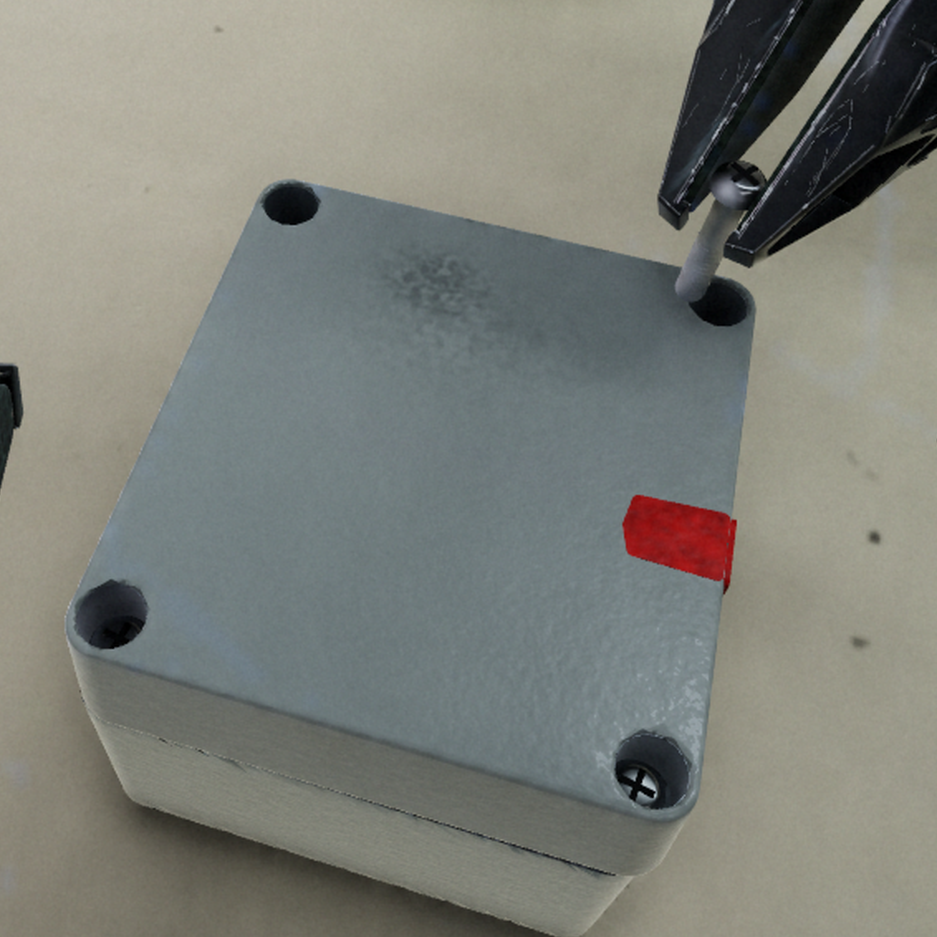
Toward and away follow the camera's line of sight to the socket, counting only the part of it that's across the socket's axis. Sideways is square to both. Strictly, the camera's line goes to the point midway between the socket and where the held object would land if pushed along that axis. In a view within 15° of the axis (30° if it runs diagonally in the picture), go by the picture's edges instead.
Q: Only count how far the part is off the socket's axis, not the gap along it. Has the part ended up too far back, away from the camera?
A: No
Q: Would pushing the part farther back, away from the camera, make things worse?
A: No
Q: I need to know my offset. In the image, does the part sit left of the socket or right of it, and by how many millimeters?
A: Left of it, 4.4 mm
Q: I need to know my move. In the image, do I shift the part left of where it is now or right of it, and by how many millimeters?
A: Right of it, 4.4 mm
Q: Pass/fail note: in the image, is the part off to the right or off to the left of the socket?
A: Off to the left
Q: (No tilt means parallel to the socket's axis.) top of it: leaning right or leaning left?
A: right
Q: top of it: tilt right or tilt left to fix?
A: left
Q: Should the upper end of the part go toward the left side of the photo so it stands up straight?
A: Yes
